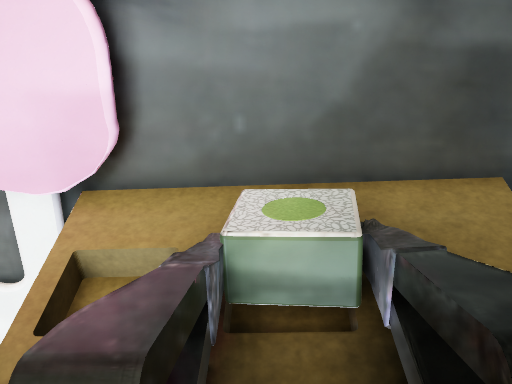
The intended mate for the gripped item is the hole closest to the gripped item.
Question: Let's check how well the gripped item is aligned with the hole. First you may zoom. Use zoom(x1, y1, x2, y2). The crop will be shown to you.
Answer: zoom(170, 134, 420, 384)
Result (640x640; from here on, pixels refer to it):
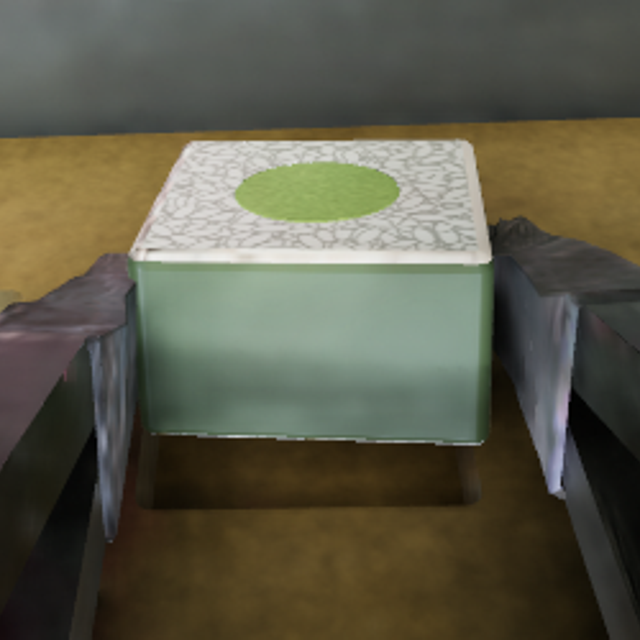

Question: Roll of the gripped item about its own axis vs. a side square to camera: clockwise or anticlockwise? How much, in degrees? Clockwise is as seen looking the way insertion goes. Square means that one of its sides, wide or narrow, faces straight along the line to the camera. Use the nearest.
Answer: Clockwise, 4°

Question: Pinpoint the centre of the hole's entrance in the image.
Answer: [303, 384]

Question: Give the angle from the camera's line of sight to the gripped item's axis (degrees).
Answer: 58°

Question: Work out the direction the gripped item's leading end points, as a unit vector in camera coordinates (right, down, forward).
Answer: [0.05, 0.92, 0.39]

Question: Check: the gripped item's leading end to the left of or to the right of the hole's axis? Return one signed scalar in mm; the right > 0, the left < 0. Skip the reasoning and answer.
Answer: 2.4

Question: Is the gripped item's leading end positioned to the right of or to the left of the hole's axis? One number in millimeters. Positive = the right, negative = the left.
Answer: 2.4

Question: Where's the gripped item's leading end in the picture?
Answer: [321, 351]

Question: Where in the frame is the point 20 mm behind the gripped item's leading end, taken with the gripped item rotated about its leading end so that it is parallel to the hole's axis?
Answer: [319, 220]

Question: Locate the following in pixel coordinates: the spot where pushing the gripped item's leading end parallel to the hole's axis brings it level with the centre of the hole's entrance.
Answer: [322, 384]

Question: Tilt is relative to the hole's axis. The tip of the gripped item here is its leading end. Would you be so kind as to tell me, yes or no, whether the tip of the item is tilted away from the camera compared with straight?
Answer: No

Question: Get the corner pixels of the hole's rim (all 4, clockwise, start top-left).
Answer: [156, 286], [445, 278], [483, 505], [133, 511]

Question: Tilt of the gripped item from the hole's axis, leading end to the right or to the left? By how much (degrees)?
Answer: 0°

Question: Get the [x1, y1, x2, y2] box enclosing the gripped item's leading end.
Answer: [139, 274, 490, 449]

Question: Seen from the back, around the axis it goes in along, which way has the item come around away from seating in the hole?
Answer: Clockwise

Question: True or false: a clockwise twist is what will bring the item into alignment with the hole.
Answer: False

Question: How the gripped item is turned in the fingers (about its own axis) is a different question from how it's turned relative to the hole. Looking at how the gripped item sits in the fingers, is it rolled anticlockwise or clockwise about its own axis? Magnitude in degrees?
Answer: Clockwise, 7°

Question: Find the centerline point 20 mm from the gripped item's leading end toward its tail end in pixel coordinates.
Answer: [317, 201]
